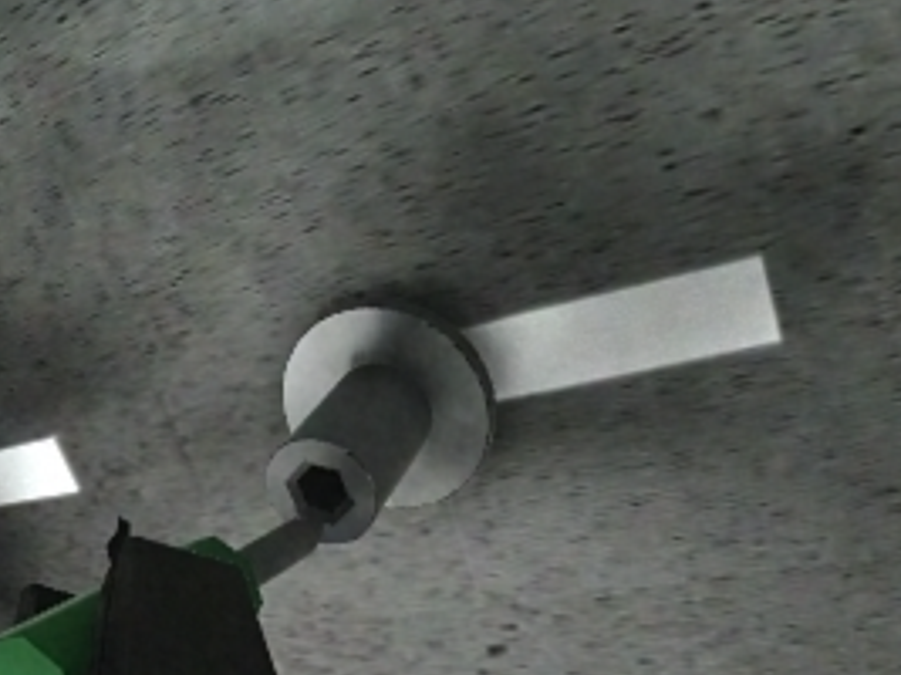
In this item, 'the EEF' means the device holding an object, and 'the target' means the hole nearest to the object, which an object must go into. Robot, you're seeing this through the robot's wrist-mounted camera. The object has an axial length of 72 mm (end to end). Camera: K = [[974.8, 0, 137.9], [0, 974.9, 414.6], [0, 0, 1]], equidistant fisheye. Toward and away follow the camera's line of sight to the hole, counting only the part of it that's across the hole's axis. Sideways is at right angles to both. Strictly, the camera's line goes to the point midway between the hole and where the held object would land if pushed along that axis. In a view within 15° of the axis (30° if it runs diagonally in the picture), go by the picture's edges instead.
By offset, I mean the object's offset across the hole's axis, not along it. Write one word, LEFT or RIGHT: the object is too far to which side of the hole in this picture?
RIGHT

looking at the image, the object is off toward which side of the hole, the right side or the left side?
the right side

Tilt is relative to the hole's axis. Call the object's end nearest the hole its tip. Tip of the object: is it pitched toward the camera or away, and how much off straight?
Away, 7°

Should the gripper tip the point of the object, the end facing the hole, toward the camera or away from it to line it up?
Toward the camera

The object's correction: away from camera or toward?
Toward the camera.

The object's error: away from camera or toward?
Away from the camera.

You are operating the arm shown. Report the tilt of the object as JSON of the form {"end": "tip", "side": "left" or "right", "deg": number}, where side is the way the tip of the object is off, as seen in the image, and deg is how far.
{"end": "tip", "side": "right", "deg": 12}

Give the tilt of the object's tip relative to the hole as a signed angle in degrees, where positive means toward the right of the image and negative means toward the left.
+12°
